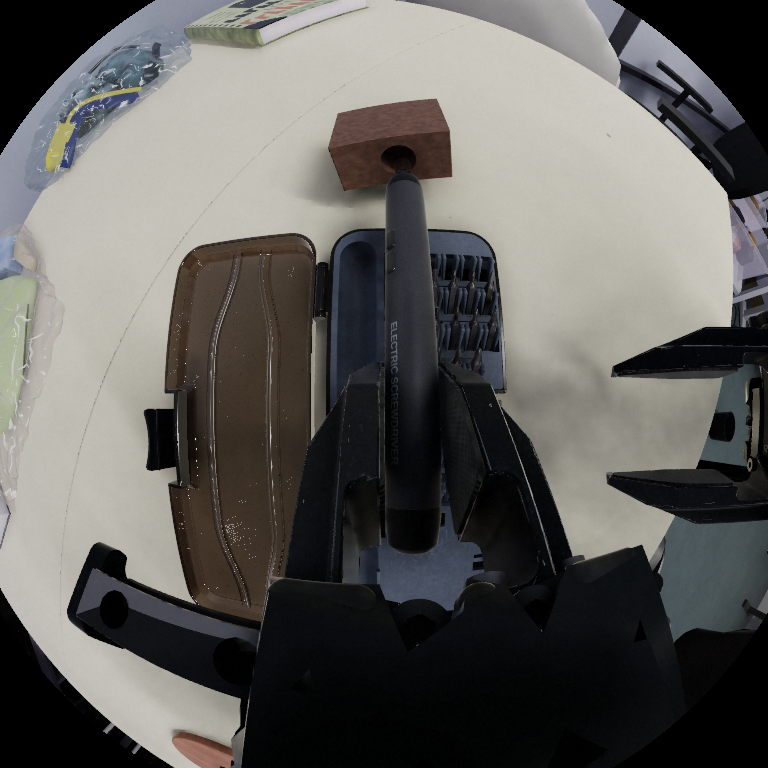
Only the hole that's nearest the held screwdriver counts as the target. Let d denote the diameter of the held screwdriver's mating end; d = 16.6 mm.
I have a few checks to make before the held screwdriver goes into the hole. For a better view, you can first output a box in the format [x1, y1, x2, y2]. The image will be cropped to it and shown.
[350, 110, 470, 230]
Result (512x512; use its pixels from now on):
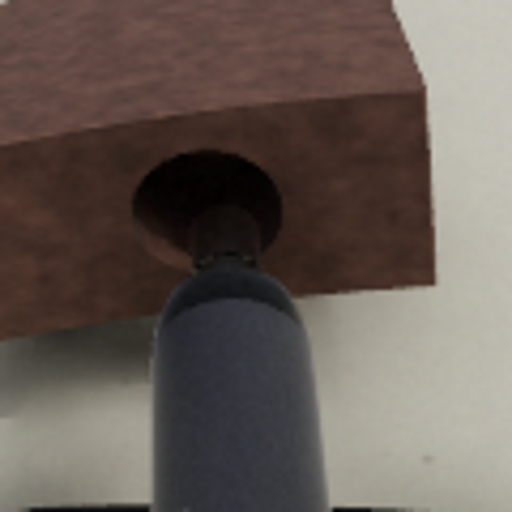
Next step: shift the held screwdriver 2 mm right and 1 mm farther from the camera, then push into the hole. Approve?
Not yet. That move goes the wrong way. Tilt the held screwdriver's back end 3° closer to the camera, pivoting on its leading end. Move the held screwdriver 2 mm left and 1 mm farther from the camera. Then guide it straight in.
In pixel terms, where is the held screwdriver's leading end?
(224, 228)
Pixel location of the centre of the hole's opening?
(207, 213)
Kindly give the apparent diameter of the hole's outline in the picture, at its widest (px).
152
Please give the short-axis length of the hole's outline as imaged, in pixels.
121
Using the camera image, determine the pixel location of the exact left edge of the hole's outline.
(129, 219)
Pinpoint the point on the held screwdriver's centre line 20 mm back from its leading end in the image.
(230, 332)
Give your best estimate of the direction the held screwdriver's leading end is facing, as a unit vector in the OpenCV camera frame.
[0.00, -0.97, 0.25]
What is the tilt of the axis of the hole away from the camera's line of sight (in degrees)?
31
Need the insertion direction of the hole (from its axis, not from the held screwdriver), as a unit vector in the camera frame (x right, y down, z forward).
[-0.01, -0.95, 0.30]
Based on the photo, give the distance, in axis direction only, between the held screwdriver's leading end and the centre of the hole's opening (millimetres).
5
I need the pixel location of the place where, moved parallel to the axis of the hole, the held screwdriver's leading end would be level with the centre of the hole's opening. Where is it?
(222, 208)
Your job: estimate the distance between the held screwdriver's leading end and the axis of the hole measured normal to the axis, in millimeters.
2
